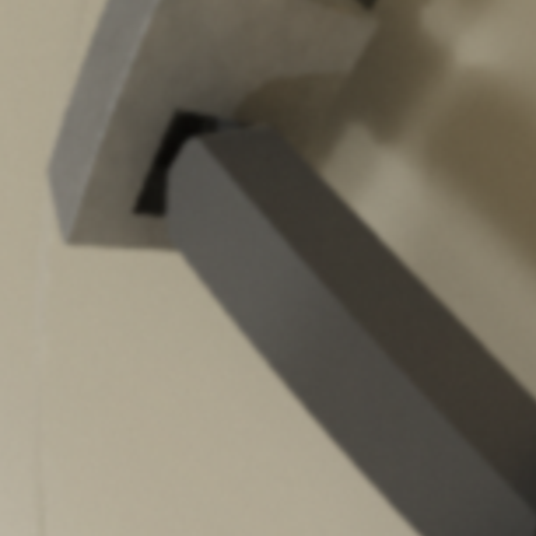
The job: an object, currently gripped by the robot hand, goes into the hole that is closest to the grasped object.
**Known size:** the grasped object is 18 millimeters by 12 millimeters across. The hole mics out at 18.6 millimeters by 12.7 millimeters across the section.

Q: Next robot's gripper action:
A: Swing the object's back end 10.2 degrees left and 9.5 degrees closer to the camera, pivoting on its leading end. Twist it 11.2 degrees clockwise, as seen from its back end. Shift the object 2.0 mm left and 3.3 mm farther from the camera. Then guide it straight in.

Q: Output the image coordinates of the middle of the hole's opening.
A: (189, 168)

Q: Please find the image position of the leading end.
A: (203, 165)

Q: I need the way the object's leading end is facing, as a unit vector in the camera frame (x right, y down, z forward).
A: [-0.68, -0.67, 0.30]

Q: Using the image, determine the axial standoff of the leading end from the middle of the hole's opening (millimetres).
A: 4.4 mm

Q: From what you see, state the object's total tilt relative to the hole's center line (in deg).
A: 13.9 degrees
